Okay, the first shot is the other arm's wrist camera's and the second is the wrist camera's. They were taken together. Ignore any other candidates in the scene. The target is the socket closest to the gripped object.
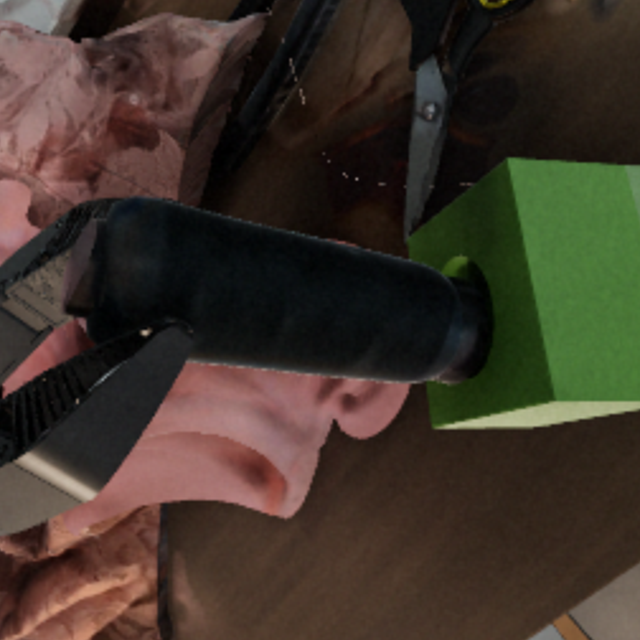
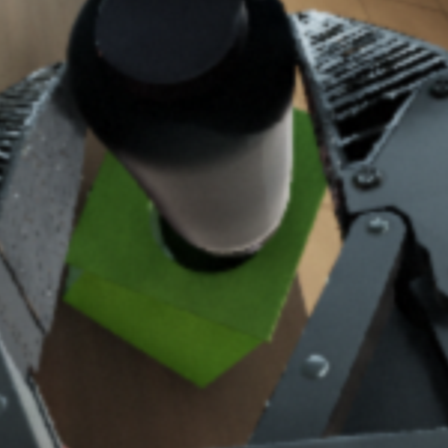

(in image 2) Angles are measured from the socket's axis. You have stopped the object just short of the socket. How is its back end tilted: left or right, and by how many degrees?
Left, 3°
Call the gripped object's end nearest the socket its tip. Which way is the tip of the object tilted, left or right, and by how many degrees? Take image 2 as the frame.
Right, 3 degrees
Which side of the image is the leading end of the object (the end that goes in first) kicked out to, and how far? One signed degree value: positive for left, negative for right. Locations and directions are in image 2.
-3°
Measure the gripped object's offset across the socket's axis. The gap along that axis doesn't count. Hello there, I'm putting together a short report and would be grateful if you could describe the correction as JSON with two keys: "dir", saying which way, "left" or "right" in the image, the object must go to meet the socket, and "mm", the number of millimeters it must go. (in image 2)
{"dir": "left", "mm": 6.7}
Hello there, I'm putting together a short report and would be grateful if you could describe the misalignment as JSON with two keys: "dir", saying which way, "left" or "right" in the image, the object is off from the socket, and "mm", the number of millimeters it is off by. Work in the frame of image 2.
{"dir": "right", "mm": 6.7}
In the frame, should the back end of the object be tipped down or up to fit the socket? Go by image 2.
down
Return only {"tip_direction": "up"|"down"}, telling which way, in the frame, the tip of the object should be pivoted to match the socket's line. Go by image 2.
{"tip_direction": "up"}
